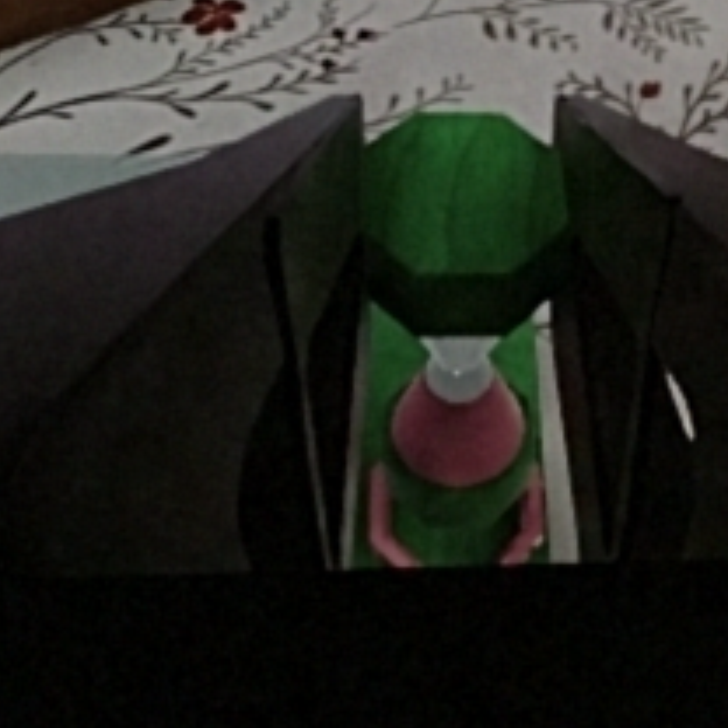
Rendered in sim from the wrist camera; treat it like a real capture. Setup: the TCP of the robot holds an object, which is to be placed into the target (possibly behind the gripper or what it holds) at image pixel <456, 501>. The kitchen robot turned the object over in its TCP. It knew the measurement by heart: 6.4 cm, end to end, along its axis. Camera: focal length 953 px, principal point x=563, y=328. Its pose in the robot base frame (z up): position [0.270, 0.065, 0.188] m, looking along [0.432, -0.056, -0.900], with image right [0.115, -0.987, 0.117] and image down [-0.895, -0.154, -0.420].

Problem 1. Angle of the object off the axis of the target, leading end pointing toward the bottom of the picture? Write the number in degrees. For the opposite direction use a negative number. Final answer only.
+8
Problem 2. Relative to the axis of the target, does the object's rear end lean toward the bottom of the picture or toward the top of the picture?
up
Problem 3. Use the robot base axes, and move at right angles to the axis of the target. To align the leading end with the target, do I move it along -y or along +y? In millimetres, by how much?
0.1 mm +y
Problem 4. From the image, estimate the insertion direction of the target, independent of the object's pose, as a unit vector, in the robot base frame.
[0.00, 0.00, -1.00]
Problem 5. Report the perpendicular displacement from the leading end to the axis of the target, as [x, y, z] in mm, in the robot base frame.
[2.3, 0.1, 0.0]
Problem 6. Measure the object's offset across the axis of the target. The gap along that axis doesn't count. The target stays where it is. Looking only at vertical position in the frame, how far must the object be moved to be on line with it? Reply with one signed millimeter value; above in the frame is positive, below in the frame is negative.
+2.3 mm
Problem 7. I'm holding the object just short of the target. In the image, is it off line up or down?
down
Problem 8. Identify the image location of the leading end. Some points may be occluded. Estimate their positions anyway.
x=458, y=462
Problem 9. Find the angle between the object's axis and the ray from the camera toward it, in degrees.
25
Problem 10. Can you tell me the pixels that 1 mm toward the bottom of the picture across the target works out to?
5.3
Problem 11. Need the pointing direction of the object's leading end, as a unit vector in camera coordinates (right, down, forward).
[-0.10, 0.55, 0.83]
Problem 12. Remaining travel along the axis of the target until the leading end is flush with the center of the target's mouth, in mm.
Can't tell exactly from nearly end-on: roughly 16 to 35 mm. A side view would settle it.
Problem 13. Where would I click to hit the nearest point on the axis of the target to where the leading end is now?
x=459, y=447
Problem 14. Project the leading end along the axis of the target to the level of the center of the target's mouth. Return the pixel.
x=455, y=514
